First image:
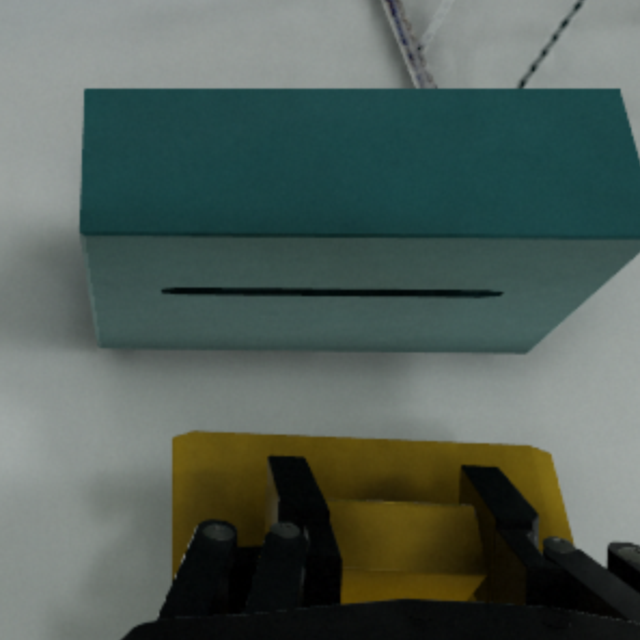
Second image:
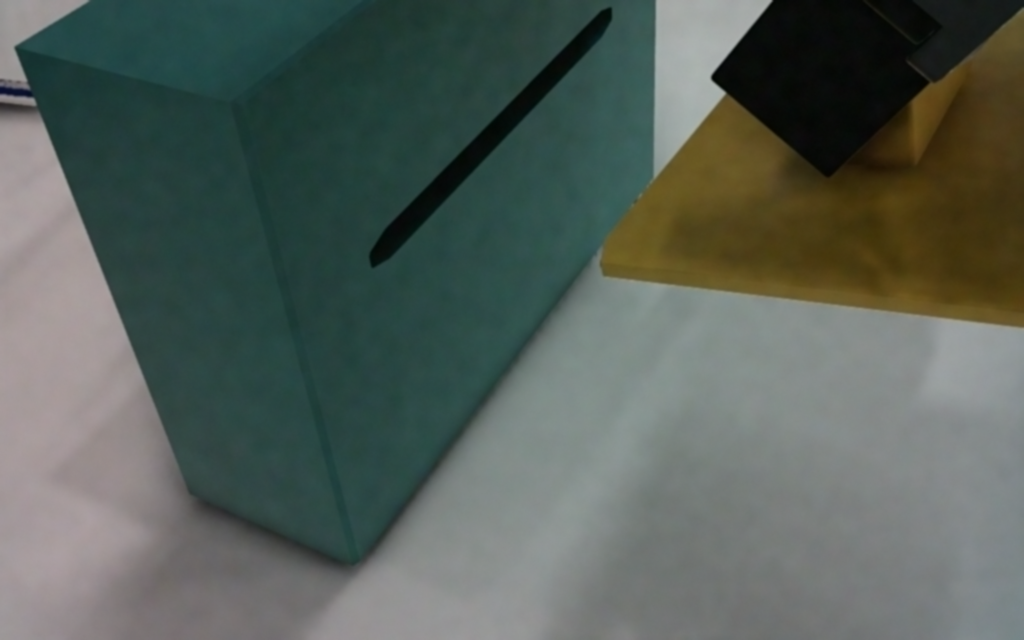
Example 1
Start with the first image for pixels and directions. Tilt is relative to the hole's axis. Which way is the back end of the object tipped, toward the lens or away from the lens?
Toward the lens

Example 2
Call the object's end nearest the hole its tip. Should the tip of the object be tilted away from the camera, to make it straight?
No

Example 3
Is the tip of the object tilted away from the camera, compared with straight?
Yes

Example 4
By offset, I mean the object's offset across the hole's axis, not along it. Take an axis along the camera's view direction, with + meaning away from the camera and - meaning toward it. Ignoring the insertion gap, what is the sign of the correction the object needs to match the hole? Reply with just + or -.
+

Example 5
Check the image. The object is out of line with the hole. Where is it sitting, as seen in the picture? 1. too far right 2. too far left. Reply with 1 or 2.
1
